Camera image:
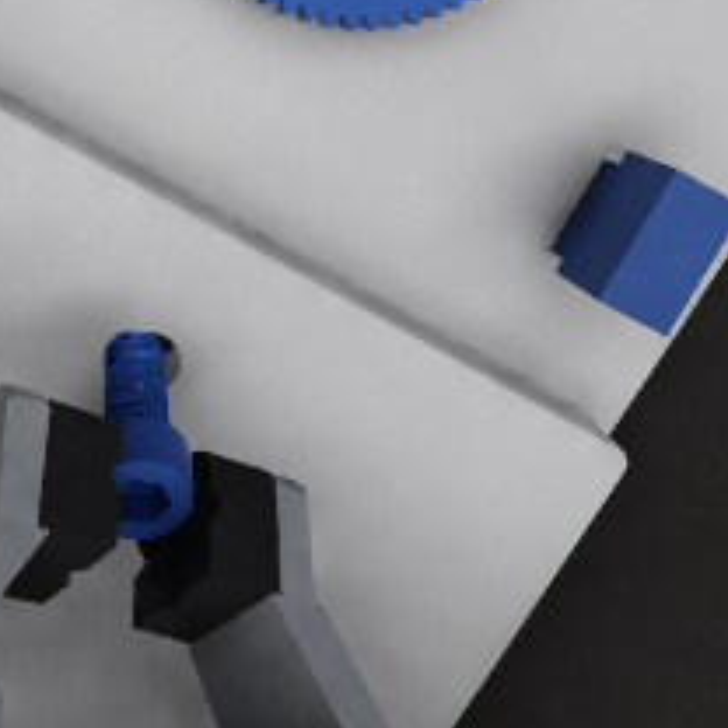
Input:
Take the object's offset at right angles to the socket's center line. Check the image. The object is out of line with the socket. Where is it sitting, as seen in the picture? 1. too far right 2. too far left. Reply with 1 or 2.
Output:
2
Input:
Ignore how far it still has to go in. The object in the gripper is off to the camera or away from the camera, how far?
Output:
To the camera, 5 mm.
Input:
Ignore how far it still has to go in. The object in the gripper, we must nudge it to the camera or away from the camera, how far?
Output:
Away from the camera, 5 mm.
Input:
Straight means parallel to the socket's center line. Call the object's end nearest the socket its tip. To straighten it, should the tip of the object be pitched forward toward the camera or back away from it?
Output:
The tip should be pitched back away from the camera.
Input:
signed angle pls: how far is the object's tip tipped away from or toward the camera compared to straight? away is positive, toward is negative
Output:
-20°
